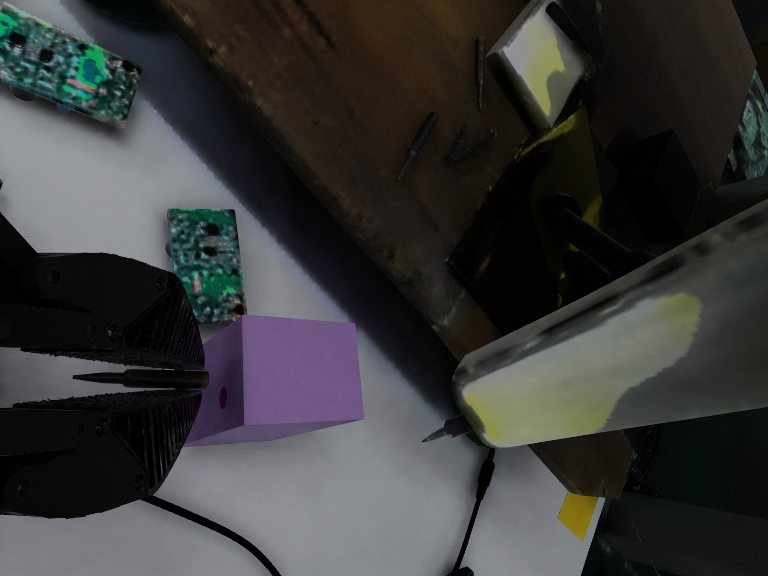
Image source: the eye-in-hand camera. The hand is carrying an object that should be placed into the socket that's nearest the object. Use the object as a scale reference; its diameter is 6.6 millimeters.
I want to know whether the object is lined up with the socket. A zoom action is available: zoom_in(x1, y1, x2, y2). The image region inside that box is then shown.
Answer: zoom_in(90, 290, 250, 450)
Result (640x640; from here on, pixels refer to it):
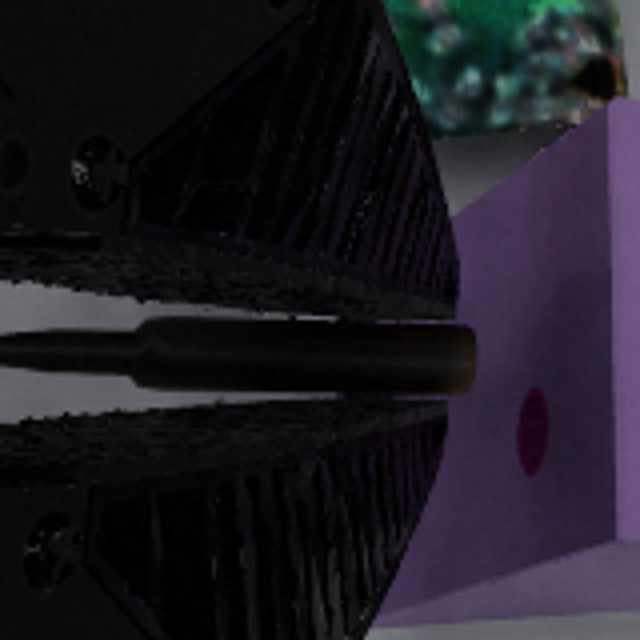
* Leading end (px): (466,360)
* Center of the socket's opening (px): (532,431)
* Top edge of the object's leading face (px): (469,324)
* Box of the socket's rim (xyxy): [519, 392, 546, 471]
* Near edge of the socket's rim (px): (546,432)
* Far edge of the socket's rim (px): (519,431)
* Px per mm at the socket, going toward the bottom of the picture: 10.6
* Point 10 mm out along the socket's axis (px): (427,433)
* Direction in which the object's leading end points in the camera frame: [0.80, 0.13, 0.58]
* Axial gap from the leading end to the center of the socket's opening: 6 mm
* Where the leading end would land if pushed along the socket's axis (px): (523,360)
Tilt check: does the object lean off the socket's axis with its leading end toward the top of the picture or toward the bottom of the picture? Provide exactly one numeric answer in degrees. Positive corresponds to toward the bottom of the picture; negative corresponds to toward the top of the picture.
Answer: 1
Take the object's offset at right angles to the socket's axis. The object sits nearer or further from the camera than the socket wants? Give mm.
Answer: Further, 4 mm.
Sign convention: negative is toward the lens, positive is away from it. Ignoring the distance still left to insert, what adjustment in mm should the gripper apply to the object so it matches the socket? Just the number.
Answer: -4
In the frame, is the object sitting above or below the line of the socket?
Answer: Above
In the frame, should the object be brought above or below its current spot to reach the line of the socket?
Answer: Below
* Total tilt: 1 degree
